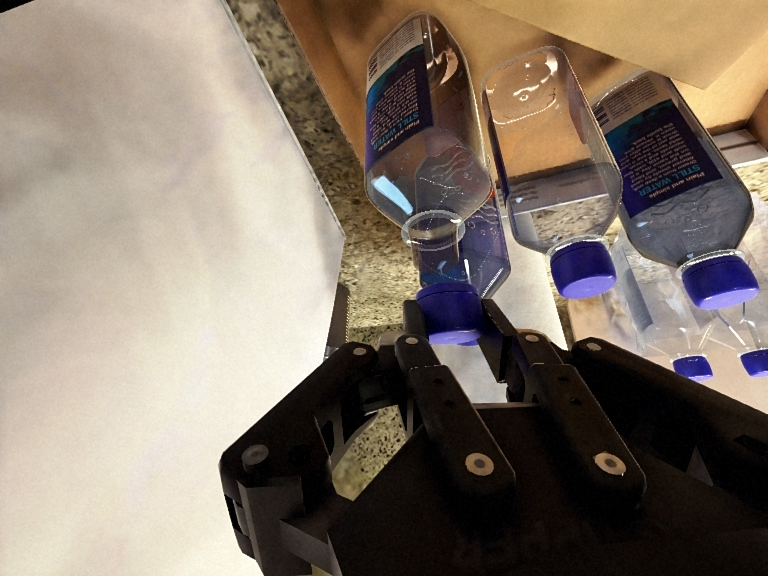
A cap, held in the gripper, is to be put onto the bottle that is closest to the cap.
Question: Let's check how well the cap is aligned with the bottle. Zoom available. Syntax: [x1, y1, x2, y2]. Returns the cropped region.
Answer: [380, 230, 510, 360]
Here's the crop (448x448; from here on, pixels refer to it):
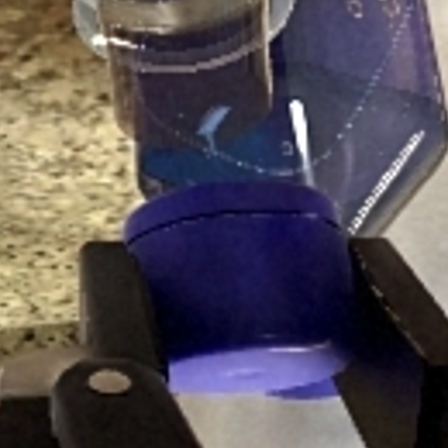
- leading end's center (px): (227, 217)
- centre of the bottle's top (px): (192, 110)
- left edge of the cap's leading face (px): (121, 227)
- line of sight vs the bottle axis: 57°
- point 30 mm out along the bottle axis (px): (210, 299)
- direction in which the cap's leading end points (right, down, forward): [-0.03, -0.93, 0.36]
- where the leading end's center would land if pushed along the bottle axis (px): (215, 106)
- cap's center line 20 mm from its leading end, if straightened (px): (242, 353)
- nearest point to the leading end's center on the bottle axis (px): (203, 220)
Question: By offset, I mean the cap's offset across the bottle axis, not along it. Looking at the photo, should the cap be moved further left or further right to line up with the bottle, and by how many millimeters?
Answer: Further left, 3.3 mm
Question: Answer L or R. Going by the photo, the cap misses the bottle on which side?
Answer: R
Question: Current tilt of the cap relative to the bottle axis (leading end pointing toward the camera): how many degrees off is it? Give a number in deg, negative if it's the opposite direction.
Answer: 8
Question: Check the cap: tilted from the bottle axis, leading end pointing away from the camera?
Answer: no
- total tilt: 8°
